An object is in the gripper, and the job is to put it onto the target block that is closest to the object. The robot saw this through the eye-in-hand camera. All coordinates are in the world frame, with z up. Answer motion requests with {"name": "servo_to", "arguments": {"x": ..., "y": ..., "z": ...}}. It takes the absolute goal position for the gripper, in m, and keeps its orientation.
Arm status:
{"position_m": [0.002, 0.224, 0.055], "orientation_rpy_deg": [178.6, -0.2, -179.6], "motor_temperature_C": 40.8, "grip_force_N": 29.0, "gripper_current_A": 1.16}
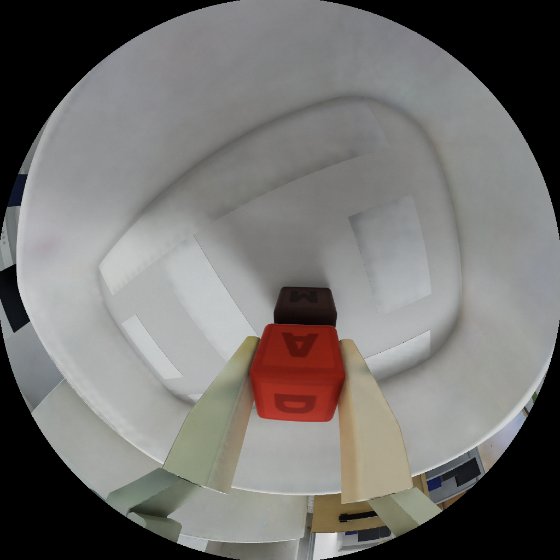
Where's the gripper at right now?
[0.002, 0.224, 0.055]

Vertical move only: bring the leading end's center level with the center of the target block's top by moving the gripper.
{"name": "servo_to", "arguments": {"x": 0.002, "y": 0.224, "z": 0.046}}
